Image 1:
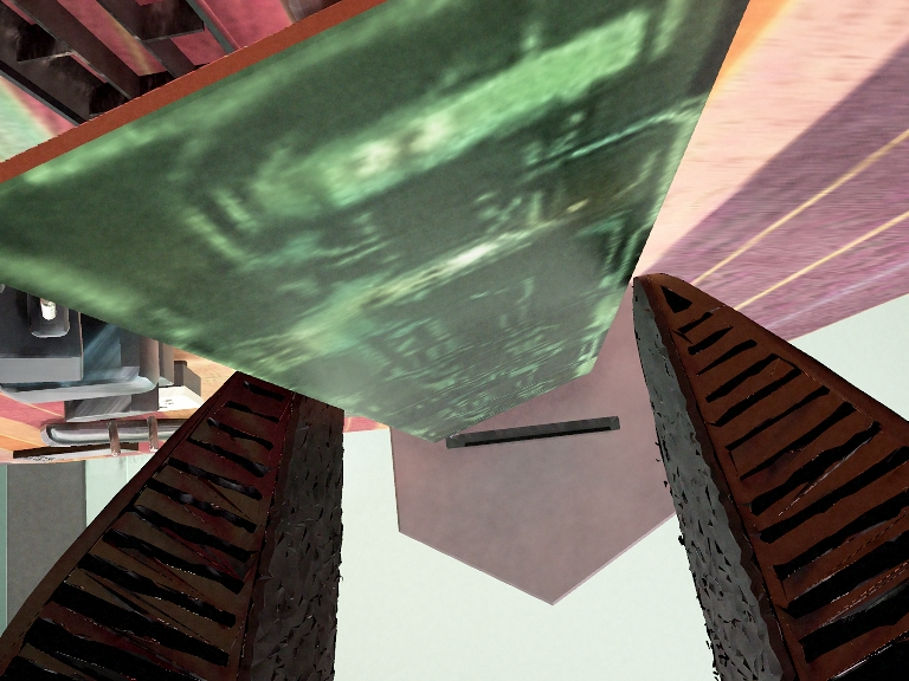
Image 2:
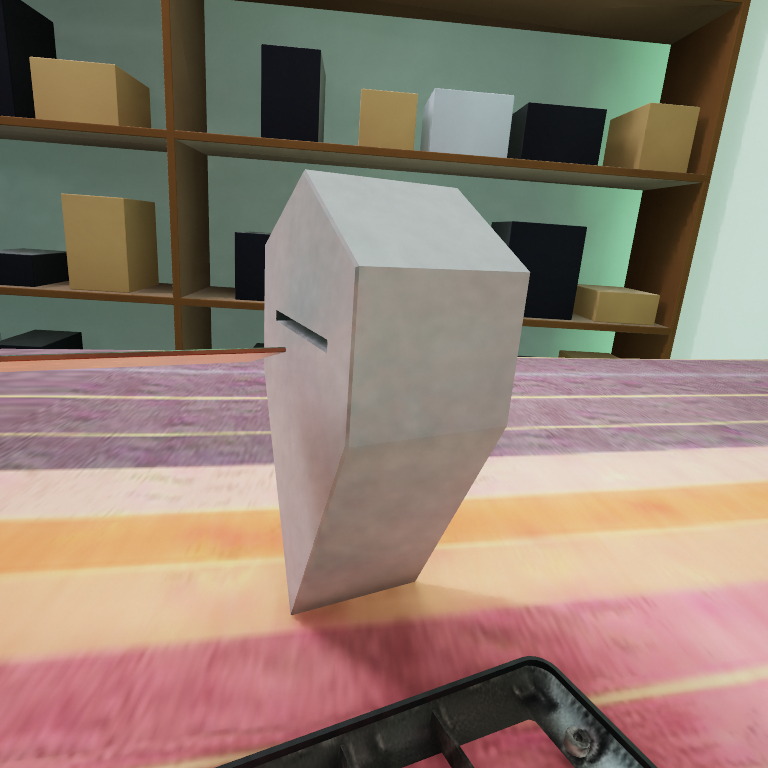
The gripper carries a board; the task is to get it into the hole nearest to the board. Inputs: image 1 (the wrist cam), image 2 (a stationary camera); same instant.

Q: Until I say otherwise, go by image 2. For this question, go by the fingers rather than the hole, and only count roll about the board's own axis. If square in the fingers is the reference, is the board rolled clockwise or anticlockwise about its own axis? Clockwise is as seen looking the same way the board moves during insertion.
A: Anticlockwise
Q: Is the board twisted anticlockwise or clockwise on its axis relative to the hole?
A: Anticlockwise
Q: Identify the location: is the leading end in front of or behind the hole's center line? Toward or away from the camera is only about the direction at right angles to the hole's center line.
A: In front
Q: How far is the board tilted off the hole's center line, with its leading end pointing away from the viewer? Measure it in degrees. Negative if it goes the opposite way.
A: -1.5
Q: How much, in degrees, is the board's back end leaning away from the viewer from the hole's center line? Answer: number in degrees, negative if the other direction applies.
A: 1.5
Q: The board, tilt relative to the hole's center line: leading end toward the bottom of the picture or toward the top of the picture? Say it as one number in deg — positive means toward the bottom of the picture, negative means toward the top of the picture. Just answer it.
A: 0.4
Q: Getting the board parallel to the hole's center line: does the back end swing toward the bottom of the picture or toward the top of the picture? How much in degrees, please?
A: 0.4° down
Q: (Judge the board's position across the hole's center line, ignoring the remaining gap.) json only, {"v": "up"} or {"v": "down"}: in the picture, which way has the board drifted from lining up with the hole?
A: {"v": "down"}
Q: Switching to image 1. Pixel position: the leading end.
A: (511, 405)
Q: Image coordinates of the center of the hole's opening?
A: (531, 432)
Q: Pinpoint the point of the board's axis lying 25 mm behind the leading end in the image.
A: (506, 393)
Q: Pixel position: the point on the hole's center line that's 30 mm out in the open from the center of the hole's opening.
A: (524, 423)
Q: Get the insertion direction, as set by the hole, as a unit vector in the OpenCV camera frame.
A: [0.14, 0.18, 0.97]
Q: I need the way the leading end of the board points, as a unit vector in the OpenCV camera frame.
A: [0.12, 0.18, 0.98]
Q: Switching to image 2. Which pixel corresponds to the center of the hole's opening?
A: (298, 328)
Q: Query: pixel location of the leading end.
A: (265, 355)
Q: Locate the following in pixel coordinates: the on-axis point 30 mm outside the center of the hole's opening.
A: (181, 331)
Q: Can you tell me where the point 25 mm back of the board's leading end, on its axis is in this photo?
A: (162, 359)
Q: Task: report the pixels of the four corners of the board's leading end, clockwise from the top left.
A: (249, 357), (286, 346), (286, 352), (249, 361)
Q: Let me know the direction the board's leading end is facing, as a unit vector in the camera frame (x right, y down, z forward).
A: [0.90, -0.06, 0.44]
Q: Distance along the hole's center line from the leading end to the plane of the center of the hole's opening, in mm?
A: 10.0 mm
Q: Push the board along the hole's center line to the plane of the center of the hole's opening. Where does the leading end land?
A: (302, 353)
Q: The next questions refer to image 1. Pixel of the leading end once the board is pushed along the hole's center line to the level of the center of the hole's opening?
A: (514, 409)
